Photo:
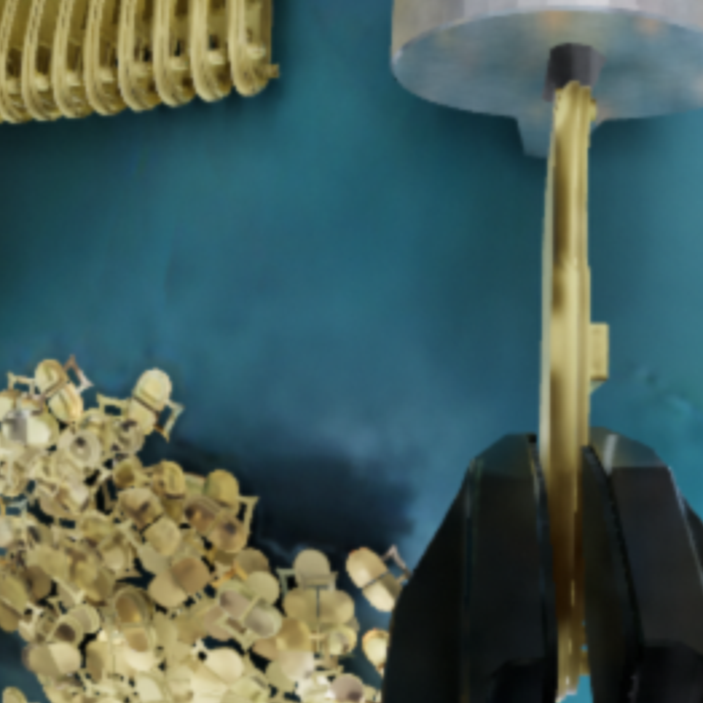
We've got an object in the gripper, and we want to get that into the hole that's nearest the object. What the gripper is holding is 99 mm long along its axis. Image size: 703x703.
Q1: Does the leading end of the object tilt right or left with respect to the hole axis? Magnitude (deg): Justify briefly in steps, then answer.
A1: Leading end at (570, 97)
50 mm back along its center line: (569, 385)
If it were straight, that would be at (567, 384)
The difference has a component of 1.6 px right
At about 6.11 px/mm, that's 1.6 / 6.11 = 0.3 mm
Its tail end leans asin(0.3 / 50) = 0° that way
So: 0°
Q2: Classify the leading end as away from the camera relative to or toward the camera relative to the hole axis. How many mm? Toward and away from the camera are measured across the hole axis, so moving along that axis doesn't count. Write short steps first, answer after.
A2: Leading end at (570, 97), hole at (571, 77)
Gap along the axis ≈ 3.9 mm
Pushed straight in, it lands at (570, 76)
Its miss has a component of 0.4 px toward the camera
Scale that way ≈ 1.73 px/mm
Offset = 0.4 / 1.73 = 0.2 mm
So: Toward, 0.2 mm
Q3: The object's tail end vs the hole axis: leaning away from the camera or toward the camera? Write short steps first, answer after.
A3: If it were straight, the object would be seen about 74° from end-on
It's seen about 60° from end-on
Its tail end leans 74 - 60 = 14° toward the camera, so its leading end points away from the camera
So: Toward
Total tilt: 13°
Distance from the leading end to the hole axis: 0.3 mm
